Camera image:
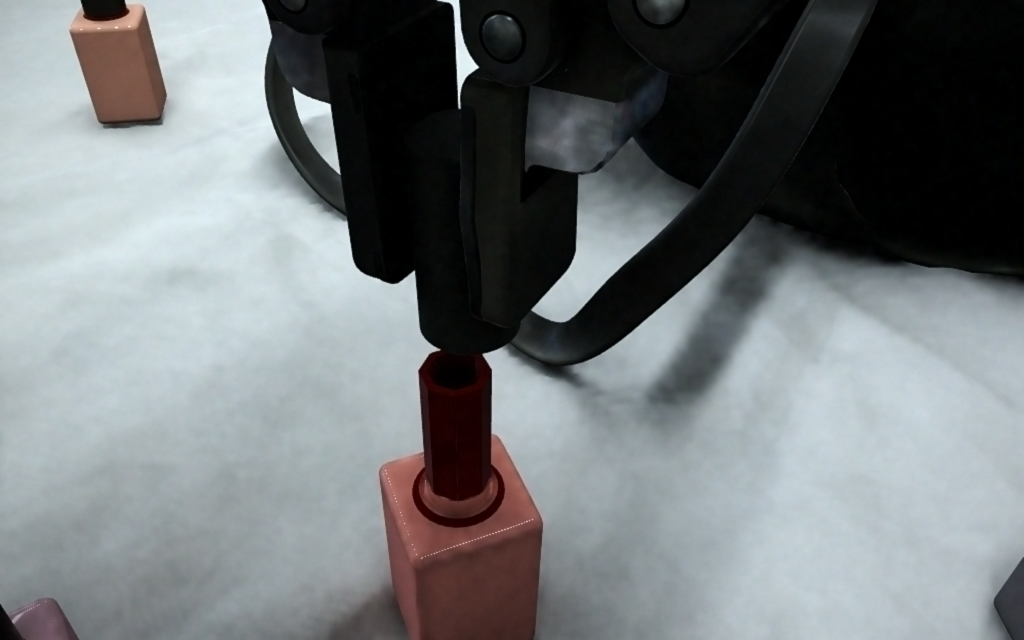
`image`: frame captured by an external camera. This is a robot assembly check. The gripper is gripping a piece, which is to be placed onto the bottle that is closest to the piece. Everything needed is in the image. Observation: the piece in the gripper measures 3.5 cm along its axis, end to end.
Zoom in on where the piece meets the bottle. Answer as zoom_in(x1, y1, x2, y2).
zoom_in(380, 240, 560, 420)
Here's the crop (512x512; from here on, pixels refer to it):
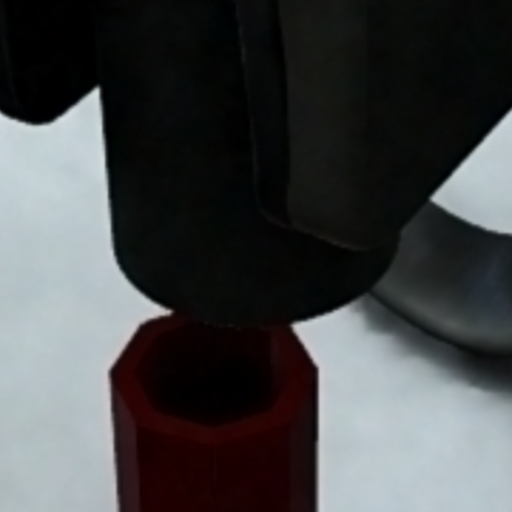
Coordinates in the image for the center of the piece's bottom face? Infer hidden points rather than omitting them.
(256, 236)
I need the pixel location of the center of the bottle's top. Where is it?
(214, 370)
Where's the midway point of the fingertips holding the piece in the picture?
(241, 84)
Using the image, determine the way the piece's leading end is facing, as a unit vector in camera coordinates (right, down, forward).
[0.00, 0.78, 0.63]
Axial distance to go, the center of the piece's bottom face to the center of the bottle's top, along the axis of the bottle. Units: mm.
10 mm
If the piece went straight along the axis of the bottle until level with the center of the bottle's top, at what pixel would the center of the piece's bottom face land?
(258, 362)
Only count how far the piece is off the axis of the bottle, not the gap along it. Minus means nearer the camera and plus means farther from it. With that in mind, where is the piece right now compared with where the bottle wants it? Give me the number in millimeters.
+1 mm
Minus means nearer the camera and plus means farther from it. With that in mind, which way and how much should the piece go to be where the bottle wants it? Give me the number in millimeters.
-1 mm
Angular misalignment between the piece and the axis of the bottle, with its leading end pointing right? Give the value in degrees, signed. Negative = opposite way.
1
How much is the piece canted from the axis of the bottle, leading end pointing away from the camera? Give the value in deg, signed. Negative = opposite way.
-1
